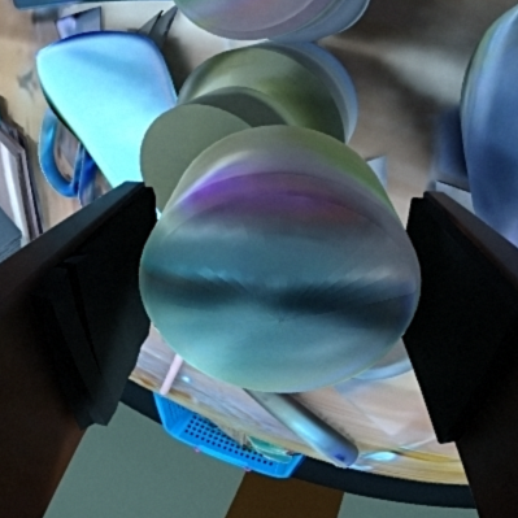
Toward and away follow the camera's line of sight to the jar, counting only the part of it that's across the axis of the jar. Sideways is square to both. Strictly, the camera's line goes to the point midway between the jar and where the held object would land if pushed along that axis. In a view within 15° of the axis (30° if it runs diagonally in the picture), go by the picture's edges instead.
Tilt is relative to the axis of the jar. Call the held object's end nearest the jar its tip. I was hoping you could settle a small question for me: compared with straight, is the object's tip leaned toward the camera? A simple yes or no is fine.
No
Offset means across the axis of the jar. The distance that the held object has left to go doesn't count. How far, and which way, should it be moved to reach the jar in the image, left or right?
20.6 mm left
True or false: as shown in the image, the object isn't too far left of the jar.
True
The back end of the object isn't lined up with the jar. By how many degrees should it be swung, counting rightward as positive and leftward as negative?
-12°
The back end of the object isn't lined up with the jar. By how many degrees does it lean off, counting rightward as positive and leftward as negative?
+12°
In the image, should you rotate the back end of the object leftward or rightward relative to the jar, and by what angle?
Leftward, 12°
